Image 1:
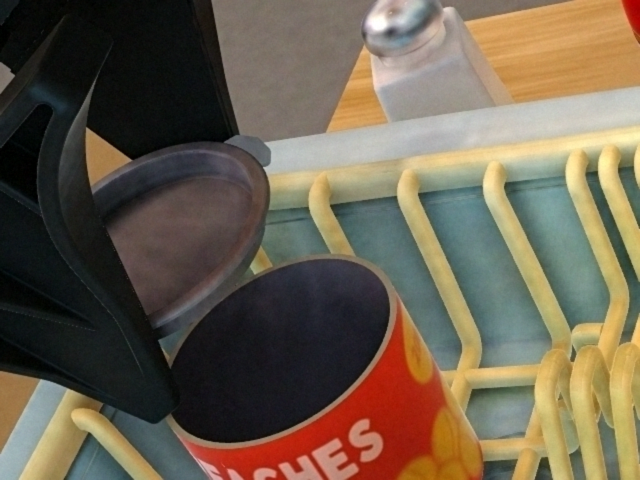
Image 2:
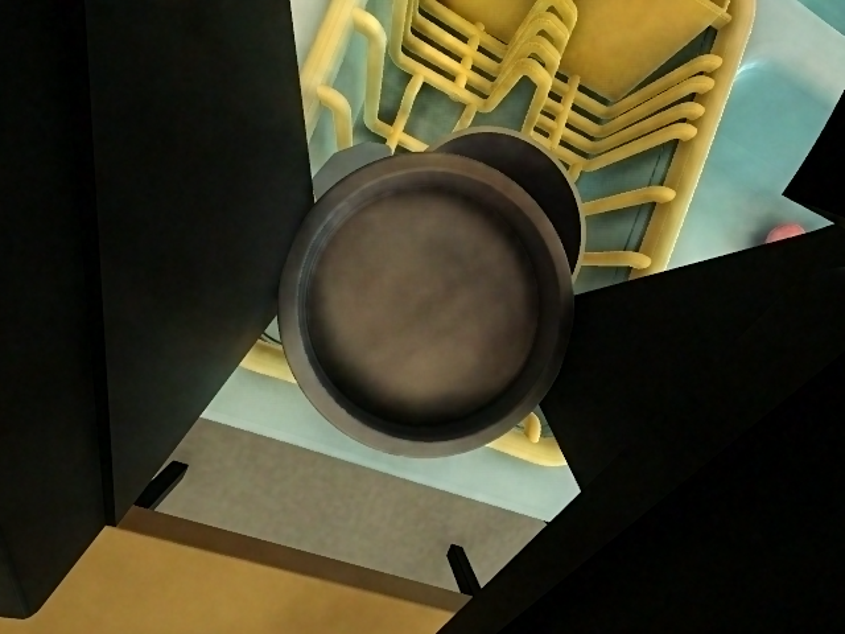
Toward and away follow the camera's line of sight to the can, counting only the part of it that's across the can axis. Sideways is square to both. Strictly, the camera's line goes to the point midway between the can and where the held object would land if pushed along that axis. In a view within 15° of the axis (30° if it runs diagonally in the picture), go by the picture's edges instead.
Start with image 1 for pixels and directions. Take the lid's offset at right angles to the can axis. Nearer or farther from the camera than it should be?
farther
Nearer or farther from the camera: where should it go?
nearer
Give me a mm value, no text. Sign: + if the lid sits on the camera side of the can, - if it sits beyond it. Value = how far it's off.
-30.0
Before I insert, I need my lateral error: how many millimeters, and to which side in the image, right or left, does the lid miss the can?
12.0 mm, left
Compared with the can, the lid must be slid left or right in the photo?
Right
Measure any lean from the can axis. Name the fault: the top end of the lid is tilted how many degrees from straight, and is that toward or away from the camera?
1.7 degrees toward the camera
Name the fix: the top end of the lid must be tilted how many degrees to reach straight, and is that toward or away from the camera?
1.7 degrees away from the camera
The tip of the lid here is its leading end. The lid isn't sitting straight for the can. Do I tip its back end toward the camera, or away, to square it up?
Away
